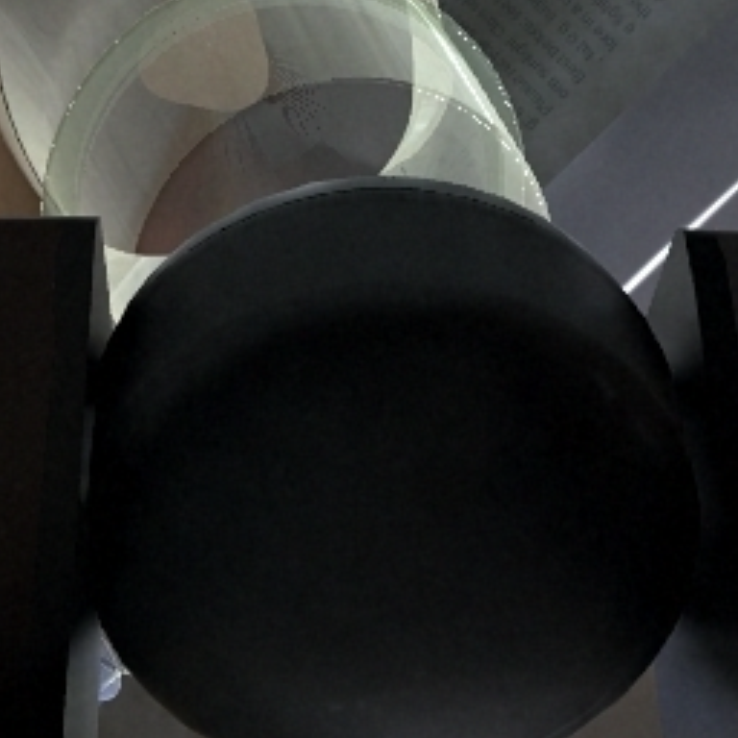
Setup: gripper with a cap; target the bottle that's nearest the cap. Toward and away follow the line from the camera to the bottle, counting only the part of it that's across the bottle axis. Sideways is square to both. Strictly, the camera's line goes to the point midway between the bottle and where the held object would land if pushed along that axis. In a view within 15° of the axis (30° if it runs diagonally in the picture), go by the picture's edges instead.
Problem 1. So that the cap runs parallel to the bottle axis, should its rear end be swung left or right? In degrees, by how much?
11.4° right
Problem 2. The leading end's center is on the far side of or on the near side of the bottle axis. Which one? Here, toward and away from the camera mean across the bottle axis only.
far side
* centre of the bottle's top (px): (348, 290)
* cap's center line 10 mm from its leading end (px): (385, 514)
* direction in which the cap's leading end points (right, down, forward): [0.00, -0.46, 0.89]
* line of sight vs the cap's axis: 32.8°
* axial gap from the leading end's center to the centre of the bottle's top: 5.3 mm
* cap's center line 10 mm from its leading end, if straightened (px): (413, 501)
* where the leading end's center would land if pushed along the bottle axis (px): (359, 396)
